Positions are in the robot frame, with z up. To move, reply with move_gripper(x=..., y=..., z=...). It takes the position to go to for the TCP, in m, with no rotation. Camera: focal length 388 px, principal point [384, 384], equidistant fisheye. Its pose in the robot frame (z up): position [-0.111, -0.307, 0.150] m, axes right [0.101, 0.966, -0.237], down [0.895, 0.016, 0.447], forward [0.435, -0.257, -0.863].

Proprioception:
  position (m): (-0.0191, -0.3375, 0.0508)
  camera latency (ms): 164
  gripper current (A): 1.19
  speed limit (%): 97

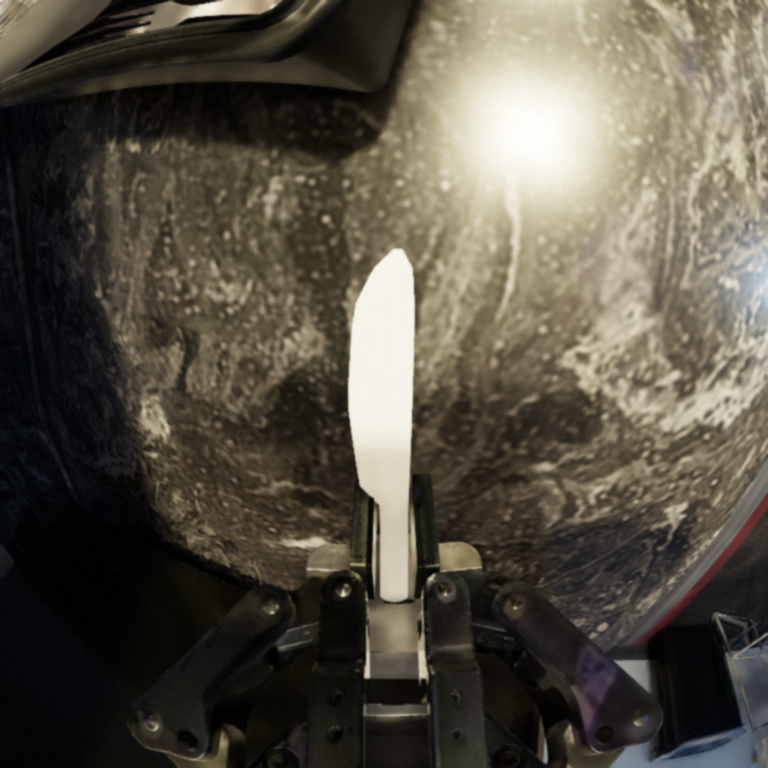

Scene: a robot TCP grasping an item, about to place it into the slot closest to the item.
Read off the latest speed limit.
97%
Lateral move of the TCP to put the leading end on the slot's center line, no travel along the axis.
move_gripper(x=-0.0191, y=-0.3354, z=0.0505)
